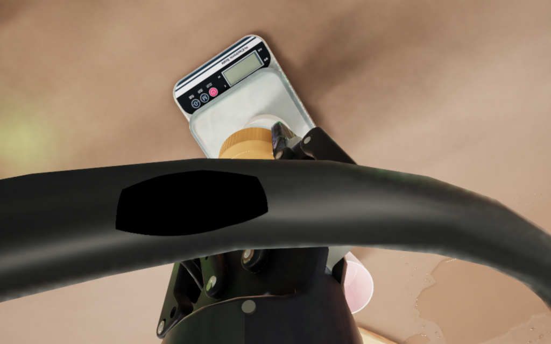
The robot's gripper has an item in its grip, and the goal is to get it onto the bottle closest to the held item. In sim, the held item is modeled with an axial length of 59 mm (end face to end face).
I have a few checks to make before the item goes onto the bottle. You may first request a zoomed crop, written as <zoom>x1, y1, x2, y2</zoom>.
<zoom>200, 110, 320, 230</zoom>
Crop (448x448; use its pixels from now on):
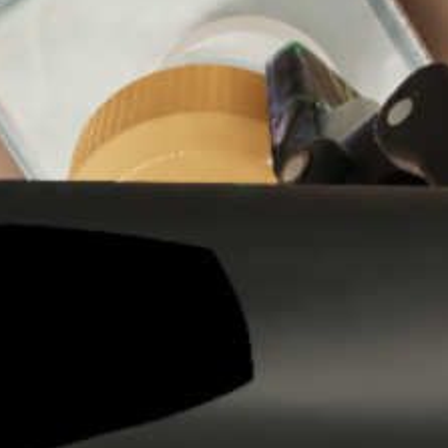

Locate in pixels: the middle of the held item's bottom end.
(209, 188)

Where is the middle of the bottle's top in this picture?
(225, 158)

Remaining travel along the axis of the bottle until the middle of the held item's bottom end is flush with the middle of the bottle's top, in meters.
Can't tell exactly from nearly end-on: probably 0.041 to 0.068 m. A look from the side would help.

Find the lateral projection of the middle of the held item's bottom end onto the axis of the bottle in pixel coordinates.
(211, 182)

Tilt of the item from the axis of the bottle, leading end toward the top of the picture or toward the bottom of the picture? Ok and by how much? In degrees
25° up

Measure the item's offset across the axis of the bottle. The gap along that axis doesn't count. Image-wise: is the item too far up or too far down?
Too far down

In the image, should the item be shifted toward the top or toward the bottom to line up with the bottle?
Toward the top

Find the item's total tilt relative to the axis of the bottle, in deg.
26
